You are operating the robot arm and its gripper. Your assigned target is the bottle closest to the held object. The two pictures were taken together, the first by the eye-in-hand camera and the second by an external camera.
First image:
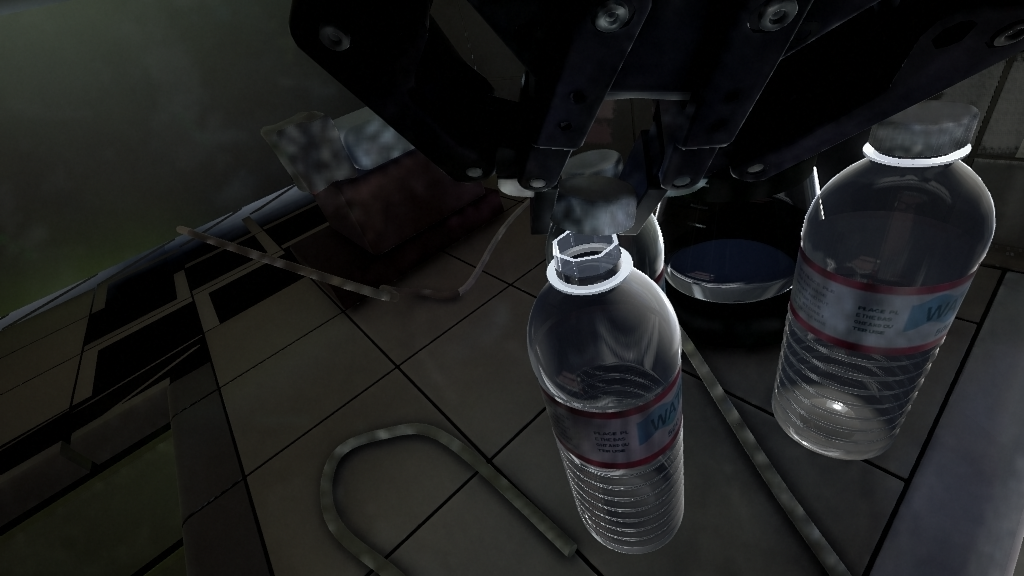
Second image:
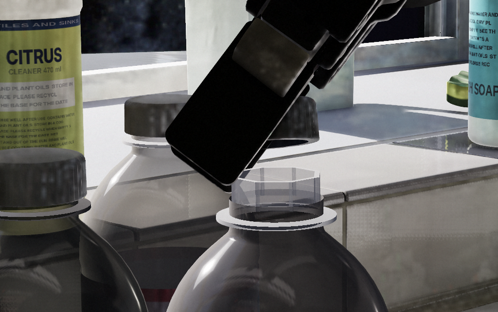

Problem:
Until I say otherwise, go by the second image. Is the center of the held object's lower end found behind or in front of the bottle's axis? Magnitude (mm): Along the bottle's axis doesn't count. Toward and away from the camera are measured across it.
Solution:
Behind, 3.9 mm
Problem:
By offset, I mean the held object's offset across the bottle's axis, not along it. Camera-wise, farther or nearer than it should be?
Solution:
Farther
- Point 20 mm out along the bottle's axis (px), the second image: (275, 98)
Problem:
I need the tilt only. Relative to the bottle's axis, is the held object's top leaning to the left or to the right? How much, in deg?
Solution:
Left, 4°
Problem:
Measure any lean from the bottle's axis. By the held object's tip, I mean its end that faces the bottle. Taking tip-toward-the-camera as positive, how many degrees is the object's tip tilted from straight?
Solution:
14 degrees
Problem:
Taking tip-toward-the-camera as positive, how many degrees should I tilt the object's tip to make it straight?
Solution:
-14 degrees
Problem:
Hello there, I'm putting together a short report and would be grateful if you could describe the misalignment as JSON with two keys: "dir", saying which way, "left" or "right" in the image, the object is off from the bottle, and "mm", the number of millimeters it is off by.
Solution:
{"dir": "left", "mm": 3.3}
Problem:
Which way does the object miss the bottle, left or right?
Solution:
left
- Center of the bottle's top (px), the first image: (584, 241)
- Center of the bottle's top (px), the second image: (276, 173)
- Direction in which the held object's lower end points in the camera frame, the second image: [0.07, 0.99, -0.08]
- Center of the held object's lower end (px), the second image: (263, 144)
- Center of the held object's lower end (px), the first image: (591, 217)
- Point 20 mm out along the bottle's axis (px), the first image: (575, 191)
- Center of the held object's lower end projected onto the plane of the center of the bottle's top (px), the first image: (593, 235)
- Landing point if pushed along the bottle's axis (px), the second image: (263, 171)
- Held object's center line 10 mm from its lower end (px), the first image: (594, 190)
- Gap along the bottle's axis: 7.1 mm
